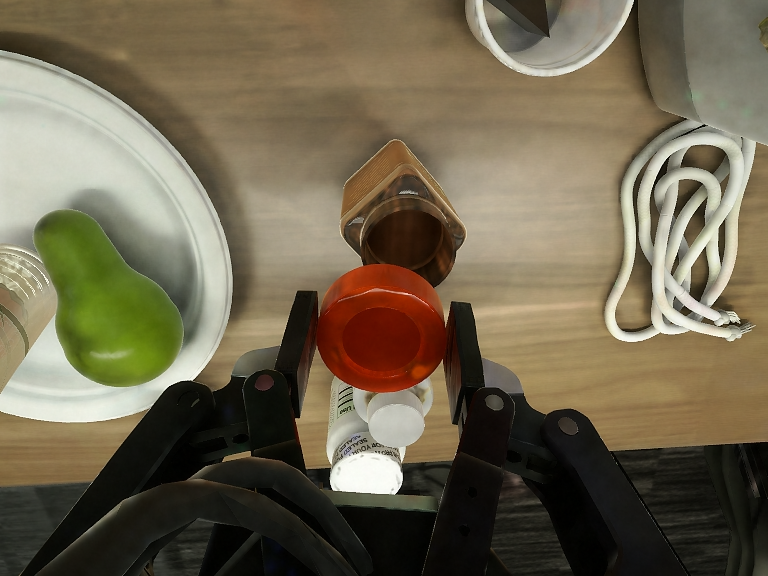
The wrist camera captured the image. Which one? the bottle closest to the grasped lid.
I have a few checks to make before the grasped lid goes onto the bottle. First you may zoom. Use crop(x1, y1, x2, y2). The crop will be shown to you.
crop(250, 150, 520, 420)
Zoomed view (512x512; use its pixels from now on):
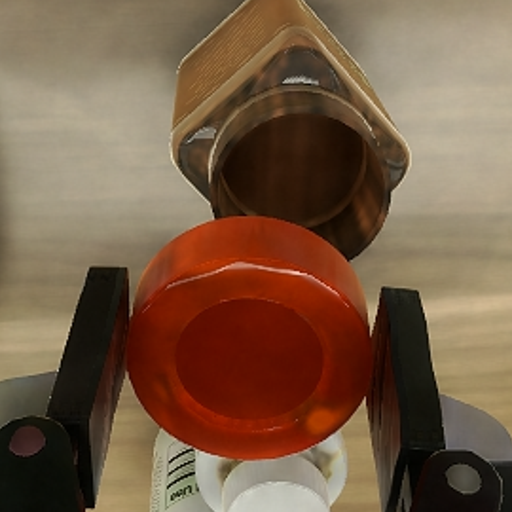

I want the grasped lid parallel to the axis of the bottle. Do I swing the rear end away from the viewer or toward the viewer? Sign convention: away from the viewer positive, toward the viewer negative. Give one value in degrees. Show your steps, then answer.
Leading end at [250, 320]
10 mm back along its center line: [249, 350]
If it were straight, that would be at [252, 347]
The difference has a component of 2.5 px away from the viewer
At about 4.8 px/mm, that's 2.5 / 4.8 = 0.5 mm
Its rear end leans asin(0.5 / 10) = 3° that way, so its leading end points toward the viewer
Final answer: -3

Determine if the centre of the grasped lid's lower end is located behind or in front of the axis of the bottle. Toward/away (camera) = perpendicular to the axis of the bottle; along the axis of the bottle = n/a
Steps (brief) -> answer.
Leading end at [250, 320], bottle at [301, 194]
Gap along the axis ≈ 23.0 mm
Pushed straight on, it lands at [246, 267]
Its miss has a component of 63.4 px away from the viewer
Scale that way ≈ 4.41 px/mm
Offset = 63.4 / 4.41 = 14.4 mm
Final answer: Behind

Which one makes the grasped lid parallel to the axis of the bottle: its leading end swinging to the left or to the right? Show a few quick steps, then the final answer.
Leading end at [250, 320]
10 mm back along its center line: [249, 350]
If it were straight, that would be at [252, 347]
The difference has a component of 3.3 px to the left
At about 5.56 px/mm, that's 3.3 / 5.56 = 0.6 mm
Its rear end leans asin(0.6 / 10) = 3° that way, so its leading end points to the right
Final answer: Left

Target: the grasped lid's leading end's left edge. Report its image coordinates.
[134, 334]

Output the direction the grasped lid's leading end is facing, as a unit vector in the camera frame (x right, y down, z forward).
[0.01, -0.48, 0.87]

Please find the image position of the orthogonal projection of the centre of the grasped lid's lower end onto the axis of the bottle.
[312, 241]
